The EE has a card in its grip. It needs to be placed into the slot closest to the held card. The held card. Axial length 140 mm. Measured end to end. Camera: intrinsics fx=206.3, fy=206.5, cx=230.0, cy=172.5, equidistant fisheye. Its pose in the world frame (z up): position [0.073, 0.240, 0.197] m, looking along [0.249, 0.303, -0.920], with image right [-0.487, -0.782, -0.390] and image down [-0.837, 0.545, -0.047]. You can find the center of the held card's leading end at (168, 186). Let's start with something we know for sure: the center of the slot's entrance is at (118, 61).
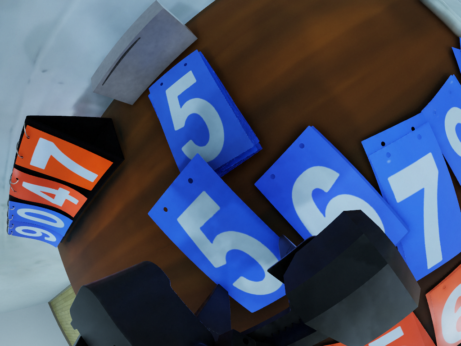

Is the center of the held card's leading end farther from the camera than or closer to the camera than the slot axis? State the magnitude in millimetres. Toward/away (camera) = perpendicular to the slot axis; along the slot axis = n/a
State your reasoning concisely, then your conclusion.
Leading end at (168, 186), slot at (118, 61)
Gap along the axis ≈ 174.7 mm
Pushed straight in, it lands at (122, 66)
Its miss has a component of 5.6 px farther from the camera
Scale that way ≈ 0.61 px/mm
Offset = 5.6 / 0.61 = 9.2 mm
So: Farther, 9.2 mm
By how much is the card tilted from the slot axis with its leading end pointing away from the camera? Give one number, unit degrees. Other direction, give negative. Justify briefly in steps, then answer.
If it were straight, the card would be seen about 71° from end-on
It's seen about 75° from end-on
Its back end leans 75 - 71 = 4° farther from the camera, so its leading end points closer to the camera
So: -4
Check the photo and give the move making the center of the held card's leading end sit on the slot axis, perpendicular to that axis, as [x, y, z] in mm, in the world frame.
[0.0, -3.8, 8.6]
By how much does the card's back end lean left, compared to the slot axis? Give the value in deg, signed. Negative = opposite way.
-17
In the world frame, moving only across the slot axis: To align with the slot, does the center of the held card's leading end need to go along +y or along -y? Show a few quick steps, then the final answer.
Move right ≈ -2.1 mm, along [0.00, -0.81, -0.59]
Move farther from the camera ≈ -9.2 mm, along [0.00, 0.59, -0.81]
y: -2.1 × -0.81 + -9.2 × 0.59 = -3.7 mm
So: -y
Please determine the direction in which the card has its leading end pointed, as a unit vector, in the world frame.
[0.95, 0.20, 0.22]
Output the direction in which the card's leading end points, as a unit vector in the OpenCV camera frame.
[-0.71, -0.70, 0.09]
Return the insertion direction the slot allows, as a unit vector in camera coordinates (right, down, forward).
[-0.49, -0.84, 0.25]
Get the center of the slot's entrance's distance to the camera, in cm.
28.2 cm
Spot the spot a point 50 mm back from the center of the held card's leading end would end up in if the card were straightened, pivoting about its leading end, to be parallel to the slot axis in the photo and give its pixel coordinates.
(195, 239)
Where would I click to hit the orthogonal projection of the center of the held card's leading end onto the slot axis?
(164, 183)
